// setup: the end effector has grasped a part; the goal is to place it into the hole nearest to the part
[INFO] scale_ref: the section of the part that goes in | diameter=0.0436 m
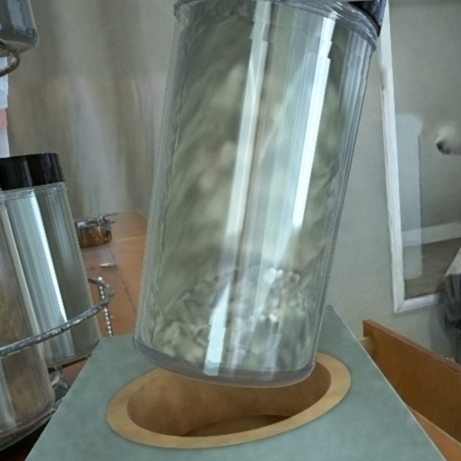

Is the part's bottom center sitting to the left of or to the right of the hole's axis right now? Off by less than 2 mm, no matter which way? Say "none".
none
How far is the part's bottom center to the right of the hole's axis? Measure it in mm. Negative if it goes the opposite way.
-0.6
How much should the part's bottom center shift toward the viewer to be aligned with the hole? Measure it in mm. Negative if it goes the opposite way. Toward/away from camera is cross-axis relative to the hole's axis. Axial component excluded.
-0.1
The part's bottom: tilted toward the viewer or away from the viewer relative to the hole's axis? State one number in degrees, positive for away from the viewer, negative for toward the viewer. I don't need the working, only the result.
-4
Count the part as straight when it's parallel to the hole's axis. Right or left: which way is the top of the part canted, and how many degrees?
Right, 17 degrees
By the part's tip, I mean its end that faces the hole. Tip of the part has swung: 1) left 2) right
1
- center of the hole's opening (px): [229, 387]
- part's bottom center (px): [223, 361]
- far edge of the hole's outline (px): [224, 355]
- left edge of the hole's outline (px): [127, 405]
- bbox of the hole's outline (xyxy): [127, 352, 331, 436]
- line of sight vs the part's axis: 75°
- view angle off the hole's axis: 68°
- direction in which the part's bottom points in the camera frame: [-0.17, 0.97, 0.19]
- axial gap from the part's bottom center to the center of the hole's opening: 7.1 mm
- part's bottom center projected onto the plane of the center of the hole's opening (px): [227, 388]
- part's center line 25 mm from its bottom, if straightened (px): [206, 258]
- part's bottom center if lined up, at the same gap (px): [225, 360]
